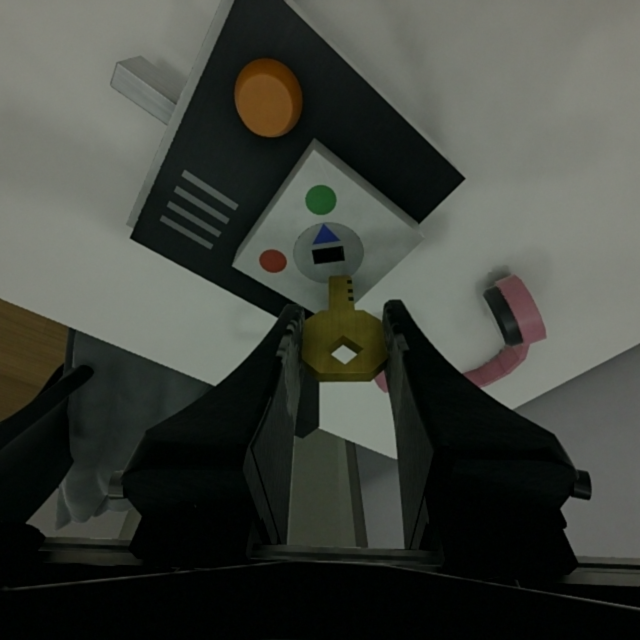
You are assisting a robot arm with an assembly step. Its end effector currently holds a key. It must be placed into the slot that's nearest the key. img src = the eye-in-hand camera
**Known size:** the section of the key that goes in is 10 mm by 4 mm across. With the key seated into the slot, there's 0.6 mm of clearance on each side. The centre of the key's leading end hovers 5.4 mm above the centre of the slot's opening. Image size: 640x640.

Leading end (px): (339, 277)
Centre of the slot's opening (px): (328, 255)
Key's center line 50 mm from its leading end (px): (344, 368)
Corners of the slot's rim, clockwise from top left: (313, 250), (341, 247), (343, 259), (315, 263)
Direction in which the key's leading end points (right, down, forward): [0.01, -0.68, 0.74]
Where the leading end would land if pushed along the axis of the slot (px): (339, 269)
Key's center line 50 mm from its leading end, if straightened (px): (345, 367)

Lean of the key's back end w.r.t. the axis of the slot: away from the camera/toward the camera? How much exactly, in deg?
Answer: Away, 1°

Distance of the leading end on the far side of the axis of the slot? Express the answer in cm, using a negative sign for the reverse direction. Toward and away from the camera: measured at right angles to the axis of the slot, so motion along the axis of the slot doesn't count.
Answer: 0.77

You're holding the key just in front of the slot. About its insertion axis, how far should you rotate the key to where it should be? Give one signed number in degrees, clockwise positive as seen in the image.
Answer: -7°

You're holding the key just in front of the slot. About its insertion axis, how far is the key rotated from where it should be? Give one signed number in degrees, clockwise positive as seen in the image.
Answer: +7°

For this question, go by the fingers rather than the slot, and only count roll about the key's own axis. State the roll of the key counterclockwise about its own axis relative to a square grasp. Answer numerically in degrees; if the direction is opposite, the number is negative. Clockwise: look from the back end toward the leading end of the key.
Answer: -2
